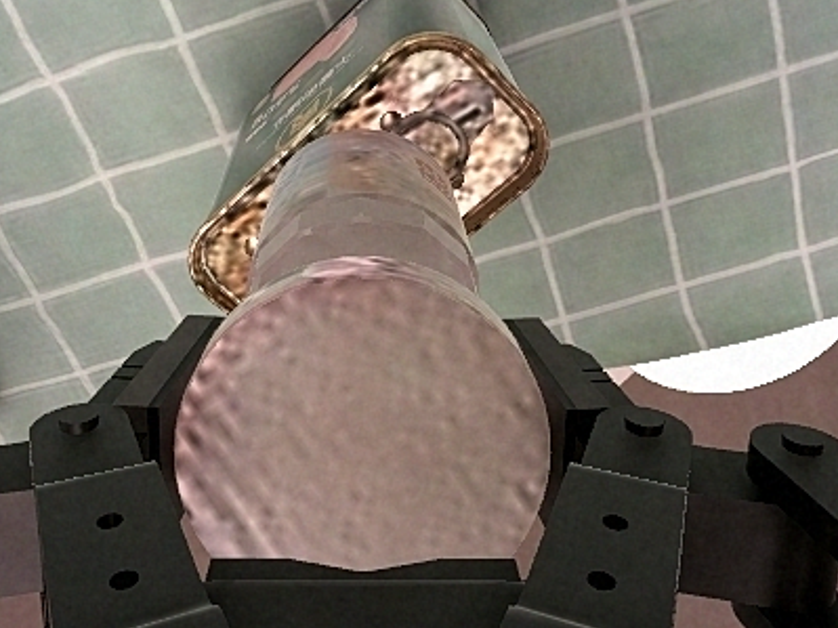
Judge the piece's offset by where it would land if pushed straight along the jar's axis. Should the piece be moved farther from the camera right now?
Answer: Yes

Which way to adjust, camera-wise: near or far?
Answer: Far.

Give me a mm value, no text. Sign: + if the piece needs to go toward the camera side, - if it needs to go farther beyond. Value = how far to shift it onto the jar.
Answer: -9.6

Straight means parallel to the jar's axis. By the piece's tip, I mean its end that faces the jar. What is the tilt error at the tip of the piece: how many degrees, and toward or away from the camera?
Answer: 16° away from the camera

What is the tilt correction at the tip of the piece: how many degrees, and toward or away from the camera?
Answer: 16° toward the camera

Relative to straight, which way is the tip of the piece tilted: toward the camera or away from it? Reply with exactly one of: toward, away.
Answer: away
